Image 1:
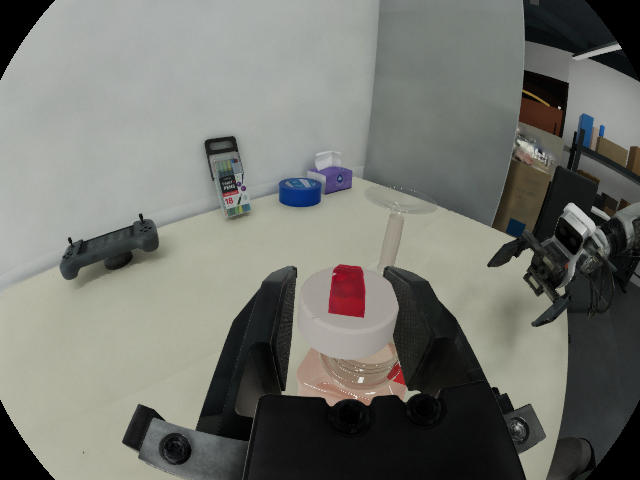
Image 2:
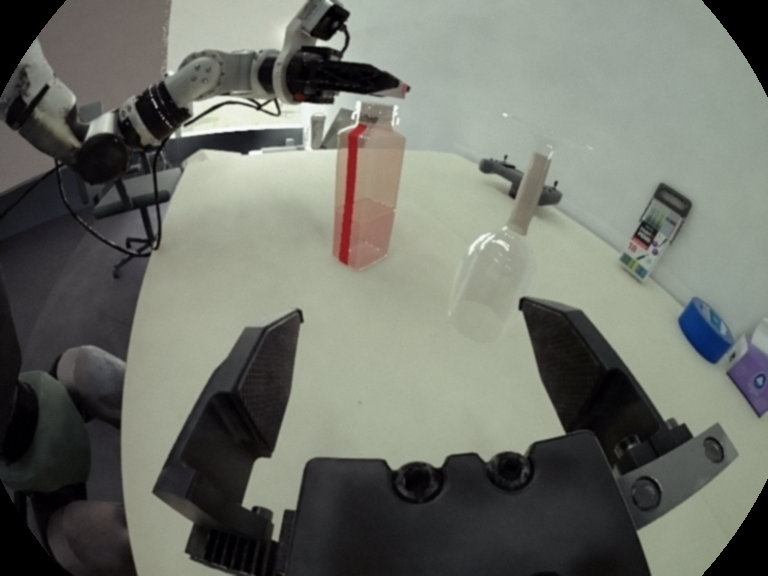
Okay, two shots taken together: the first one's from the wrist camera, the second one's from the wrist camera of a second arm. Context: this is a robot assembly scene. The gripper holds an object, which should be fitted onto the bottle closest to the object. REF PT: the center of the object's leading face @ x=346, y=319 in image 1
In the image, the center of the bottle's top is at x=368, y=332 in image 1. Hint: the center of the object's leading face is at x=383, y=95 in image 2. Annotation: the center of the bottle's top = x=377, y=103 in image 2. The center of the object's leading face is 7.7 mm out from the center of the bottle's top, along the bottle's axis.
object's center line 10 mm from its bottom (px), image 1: x=349, y=302
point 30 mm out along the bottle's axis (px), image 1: x=383, y=279
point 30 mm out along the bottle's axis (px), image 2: x=382, y=71
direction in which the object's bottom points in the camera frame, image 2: [-0.16, 0.78, 0.60]
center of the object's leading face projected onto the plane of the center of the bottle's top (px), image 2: x=381, y=103
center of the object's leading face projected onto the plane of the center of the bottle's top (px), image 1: x=344, y=331
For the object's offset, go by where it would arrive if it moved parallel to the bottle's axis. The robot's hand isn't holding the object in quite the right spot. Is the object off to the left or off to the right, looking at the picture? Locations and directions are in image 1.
It's off to the left.
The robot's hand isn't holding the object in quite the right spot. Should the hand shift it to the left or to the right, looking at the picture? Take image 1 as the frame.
It should shift it to the right.
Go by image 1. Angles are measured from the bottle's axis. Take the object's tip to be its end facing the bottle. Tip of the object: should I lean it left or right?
Left.
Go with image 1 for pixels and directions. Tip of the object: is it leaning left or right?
Right.
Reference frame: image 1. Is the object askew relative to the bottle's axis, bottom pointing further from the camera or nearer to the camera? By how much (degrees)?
1° nearer
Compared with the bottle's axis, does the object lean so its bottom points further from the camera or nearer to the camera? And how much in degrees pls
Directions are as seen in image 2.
1° nearer
